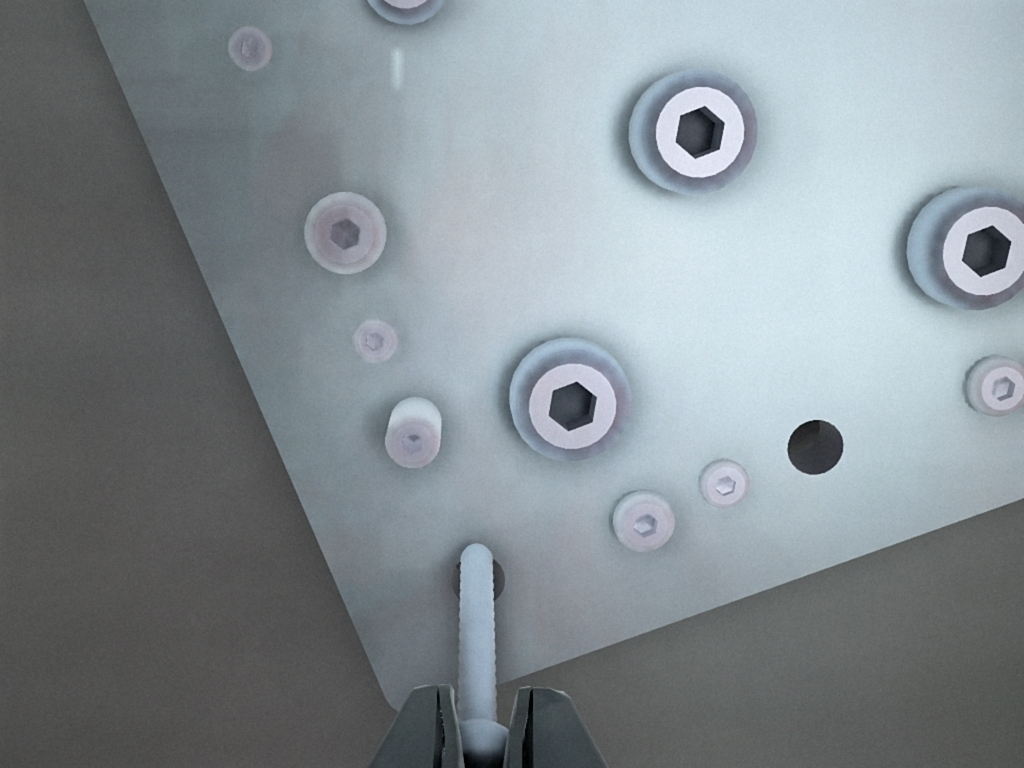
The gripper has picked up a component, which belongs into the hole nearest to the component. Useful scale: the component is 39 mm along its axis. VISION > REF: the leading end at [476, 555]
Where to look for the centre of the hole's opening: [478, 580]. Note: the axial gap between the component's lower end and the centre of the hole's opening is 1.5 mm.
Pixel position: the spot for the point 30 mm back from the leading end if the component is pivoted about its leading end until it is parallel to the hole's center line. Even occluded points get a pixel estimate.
[480, 674]
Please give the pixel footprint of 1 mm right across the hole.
9.1
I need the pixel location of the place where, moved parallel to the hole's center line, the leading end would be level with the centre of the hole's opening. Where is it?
[476, 550]
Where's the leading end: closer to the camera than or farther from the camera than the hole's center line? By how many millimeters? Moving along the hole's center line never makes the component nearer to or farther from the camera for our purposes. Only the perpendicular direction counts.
closer, 3.5 mm
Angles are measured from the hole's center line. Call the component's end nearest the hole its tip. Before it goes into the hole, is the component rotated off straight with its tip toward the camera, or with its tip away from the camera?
It's rotated with its tip toward the camera.
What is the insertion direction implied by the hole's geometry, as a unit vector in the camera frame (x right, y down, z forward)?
[-0.04, -0.20, 0.98]
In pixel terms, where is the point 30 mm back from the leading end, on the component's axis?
[477, 723]
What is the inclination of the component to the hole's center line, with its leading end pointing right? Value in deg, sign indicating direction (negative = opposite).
0.9
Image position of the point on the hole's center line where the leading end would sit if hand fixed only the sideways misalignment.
[478, 585]
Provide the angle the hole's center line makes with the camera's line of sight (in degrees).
20.7°
